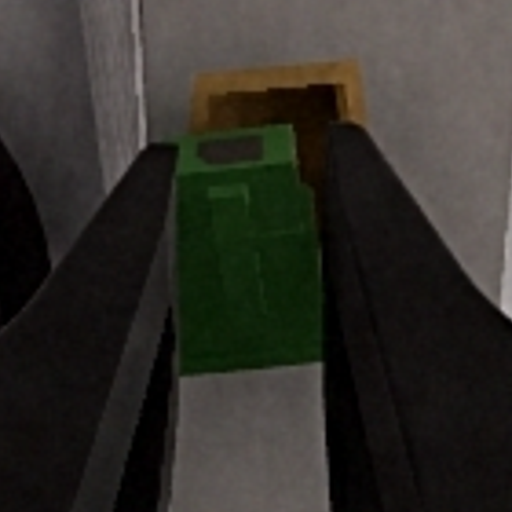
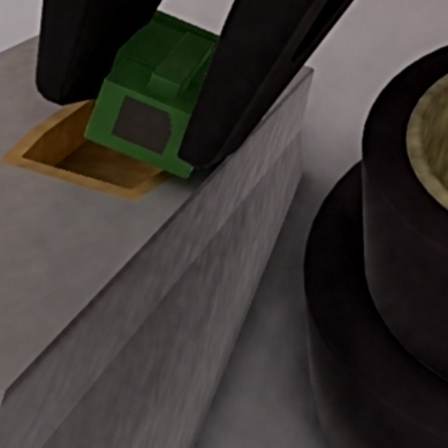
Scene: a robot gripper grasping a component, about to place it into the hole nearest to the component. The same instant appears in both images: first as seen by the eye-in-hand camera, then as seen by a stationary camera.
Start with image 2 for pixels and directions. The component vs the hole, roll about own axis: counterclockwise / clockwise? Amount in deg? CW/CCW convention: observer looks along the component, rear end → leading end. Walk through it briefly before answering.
Across its leading end, its midline runs from [104, 103] to [215, 148]
Matched to the hole, that would run from [106, 100] to [213, 151]
So it's rolled about 7° counterclockwise
Final answer: counterclockwise, 7°
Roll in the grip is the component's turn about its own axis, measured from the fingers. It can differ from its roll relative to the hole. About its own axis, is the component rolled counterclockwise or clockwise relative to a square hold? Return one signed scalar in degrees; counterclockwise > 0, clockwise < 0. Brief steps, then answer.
Across its leading end, its midline runs from [104, 103] to [215, 148]
Square in the fingers, that would run from [107, 100] to [213, 151]
So it's rolled about 8° counterclockwise
Final answer: 8
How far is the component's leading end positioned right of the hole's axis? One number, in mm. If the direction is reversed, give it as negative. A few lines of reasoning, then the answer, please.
Leading end at [160, 126], hole at [117, 140]
Gap along the axis ≈ 2.3 mm
Pushed straight in, it lands at [156, 144]
Its miss has a component of 38.8 px right
Scale that way ≈ 8.76 px/mm
Offset = 38.8 / 8.76 = 4.4 mm
Final answer: 4.4
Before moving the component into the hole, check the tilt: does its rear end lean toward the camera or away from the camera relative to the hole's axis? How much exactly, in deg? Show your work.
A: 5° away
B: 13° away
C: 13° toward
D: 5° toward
If it were straight, the component would be seen about 68° from end-on
It's seen about 63° from end-on
Its rear end leans 68 - 63 = 5° toward the camera, so its leading end points away from the camera
Final answer: D
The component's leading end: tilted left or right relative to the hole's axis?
left
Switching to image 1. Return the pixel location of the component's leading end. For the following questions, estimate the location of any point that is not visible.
[241, 224]
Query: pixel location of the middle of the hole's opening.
[278, 189]
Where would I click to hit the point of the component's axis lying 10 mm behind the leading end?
[240, 282]
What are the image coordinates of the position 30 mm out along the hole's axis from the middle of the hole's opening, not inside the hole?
[351, 385]
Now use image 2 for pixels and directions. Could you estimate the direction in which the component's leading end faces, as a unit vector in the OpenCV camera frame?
[-0.40, 0.87, 0.30]
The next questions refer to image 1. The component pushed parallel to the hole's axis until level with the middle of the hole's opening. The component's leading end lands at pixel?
[238, 211]
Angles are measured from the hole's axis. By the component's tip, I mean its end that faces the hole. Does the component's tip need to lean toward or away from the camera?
It needs to lean toward the camera.
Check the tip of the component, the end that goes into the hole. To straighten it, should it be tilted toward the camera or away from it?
Toward the camera
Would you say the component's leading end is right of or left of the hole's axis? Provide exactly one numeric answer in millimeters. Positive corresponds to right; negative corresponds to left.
-4.4
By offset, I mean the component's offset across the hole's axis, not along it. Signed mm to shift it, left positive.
-4.4 mm
